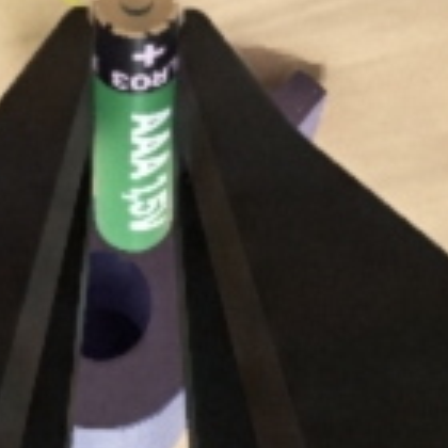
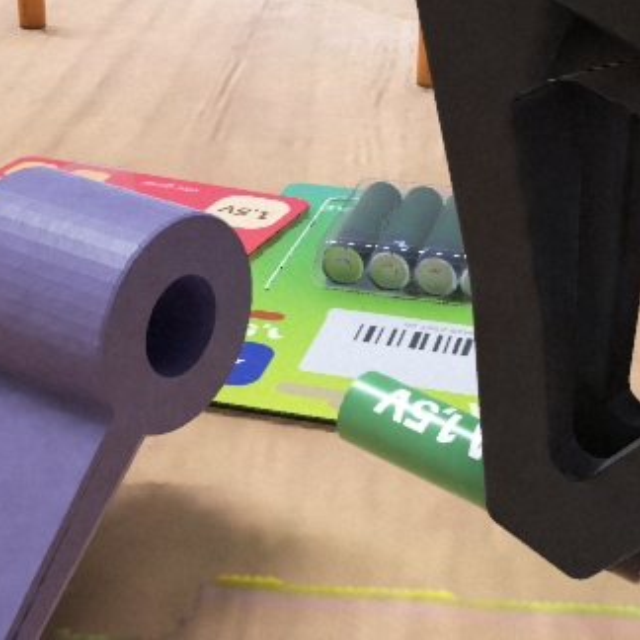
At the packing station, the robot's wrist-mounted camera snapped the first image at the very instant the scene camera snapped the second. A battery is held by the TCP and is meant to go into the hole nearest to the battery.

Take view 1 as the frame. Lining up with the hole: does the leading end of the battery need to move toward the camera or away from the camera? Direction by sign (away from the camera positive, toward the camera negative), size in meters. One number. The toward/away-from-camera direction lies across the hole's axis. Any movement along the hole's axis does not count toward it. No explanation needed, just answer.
0.001
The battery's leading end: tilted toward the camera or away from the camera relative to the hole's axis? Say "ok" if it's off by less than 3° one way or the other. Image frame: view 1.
Toward
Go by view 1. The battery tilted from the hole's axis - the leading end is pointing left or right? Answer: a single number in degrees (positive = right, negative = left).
0
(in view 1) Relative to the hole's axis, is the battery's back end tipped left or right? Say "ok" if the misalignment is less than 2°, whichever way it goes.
ok
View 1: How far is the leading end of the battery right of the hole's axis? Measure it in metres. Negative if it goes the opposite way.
0.005
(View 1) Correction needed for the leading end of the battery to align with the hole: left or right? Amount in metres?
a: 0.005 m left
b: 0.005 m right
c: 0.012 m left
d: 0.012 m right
a
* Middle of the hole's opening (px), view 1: [101, 303]
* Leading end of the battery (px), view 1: [133, 215]
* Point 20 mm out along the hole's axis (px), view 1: [100, 254]
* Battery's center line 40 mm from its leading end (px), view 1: [135, 21]
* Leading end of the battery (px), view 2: [356, 404]
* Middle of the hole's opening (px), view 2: [181, 326]
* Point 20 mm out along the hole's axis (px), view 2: [289, 363]
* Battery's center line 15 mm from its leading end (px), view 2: [453, 450]
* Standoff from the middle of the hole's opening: 0.035 m
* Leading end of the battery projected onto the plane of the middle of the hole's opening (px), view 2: [161, 334]
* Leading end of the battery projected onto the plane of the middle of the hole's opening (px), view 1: [130, 306]
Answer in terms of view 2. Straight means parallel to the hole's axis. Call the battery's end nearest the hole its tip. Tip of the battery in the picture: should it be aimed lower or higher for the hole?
lower
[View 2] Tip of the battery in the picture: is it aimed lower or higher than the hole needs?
higher
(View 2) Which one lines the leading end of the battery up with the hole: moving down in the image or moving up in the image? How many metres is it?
Up, 0.002 m
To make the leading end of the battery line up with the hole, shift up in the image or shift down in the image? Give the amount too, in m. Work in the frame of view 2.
Up, 0.002 m
